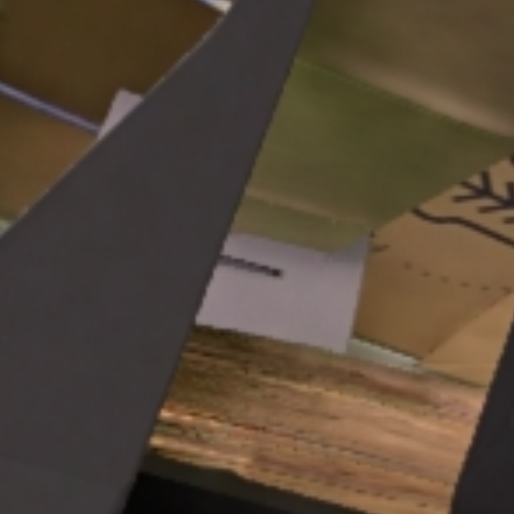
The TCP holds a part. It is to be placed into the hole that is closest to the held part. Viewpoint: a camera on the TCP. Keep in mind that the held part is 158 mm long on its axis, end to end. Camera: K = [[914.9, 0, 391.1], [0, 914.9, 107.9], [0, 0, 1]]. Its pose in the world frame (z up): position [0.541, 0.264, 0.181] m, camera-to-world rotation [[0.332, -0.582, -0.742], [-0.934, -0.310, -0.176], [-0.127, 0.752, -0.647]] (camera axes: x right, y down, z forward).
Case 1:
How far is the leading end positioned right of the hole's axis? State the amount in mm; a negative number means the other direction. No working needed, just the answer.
12.5
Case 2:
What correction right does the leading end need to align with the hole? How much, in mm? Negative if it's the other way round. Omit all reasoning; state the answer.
-12.5
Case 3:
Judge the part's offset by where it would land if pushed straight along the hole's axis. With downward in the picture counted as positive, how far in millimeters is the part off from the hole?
-4.9 mm
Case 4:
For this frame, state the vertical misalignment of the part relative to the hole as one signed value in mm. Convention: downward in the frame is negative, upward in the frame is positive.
+4.9 mm
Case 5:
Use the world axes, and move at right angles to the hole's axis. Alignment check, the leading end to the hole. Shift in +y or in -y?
+y
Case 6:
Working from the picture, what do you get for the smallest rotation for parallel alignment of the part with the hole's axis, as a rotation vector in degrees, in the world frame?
[0, -9, -3]
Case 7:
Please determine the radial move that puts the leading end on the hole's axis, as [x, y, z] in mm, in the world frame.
[-2.5, 10.5, 7.9]
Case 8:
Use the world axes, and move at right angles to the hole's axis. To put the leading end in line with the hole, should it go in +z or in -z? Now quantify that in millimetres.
7.9 mm +z
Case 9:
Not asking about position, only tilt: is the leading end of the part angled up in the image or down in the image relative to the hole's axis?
Down
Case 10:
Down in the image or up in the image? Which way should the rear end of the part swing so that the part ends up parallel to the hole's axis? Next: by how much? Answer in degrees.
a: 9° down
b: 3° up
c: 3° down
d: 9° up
a
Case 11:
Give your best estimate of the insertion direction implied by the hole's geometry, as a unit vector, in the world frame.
[-0.89, 0.12, -0.44]
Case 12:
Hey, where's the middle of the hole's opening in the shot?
[200, 253]
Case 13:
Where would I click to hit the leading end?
[251, 234]
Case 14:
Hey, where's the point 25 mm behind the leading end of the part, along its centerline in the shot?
[273, 215]
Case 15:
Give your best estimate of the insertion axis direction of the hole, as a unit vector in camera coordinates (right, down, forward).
[-0.35, 0.15, 0.93]
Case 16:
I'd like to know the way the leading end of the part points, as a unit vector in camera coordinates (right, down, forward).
[-0.34, 0.30, 0.89]
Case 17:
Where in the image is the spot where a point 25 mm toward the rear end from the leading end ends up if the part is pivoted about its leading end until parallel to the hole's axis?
[273, 232]
